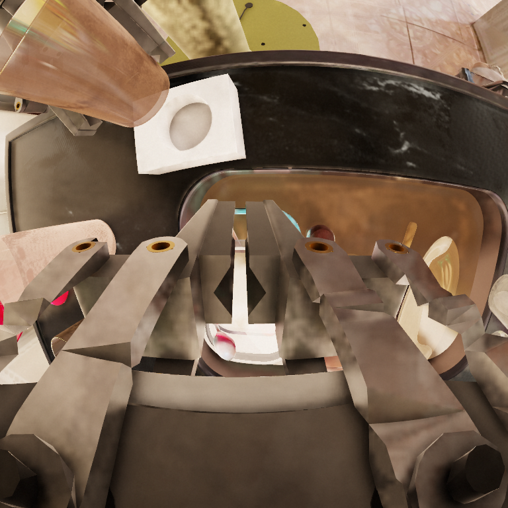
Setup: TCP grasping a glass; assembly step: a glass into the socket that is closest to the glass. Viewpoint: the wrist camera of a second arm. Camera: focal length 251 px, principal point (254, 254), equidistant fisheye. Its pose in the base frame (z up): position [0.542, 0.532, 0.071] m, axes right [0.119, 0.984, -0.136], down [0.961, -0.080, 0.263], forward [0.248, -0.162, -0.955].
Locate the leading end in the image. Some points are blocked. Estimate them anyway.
(141, 96)
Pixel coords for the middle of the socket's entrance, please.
(183, 121)
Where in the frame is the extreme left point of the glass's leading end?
(117, 105)
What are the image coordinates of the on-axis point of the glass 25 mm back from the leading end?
(120, 83)
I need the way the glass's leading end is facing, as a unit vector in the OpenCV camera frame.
[0.22, -0.13, 0.97]
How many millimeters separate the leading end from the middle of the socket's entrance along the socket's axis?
58.0 mm
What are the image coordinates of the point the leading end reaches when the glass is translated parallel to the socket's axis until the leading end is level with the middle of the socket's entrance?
(174, 114)
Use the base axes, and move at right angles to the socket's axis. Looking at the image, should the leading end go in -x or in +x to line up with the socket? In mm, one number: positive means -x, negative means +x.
-10.0
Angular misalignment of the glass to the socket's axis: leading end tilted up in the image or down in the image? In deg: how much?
8 degrees down
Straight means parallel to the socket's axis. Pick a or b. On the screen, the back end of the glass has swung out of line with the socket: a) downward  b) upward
b
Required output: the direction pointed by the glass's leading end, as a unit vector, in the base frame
[0.15, 0.07, -0.99]
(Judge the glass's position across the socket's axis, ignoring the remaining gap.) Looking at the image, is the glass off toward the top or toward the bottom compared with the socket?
It's off toward the top of the image.
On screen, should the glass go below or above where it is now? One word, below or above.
below
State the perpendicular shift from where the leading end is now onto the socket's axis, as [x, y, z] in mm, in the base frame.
[10.0, 8.5, 0.0]
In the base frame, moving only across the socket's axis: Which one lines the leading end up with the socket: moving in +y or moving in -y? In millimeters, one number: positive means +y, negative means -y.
8.5
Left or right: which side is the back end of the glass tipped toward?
Left
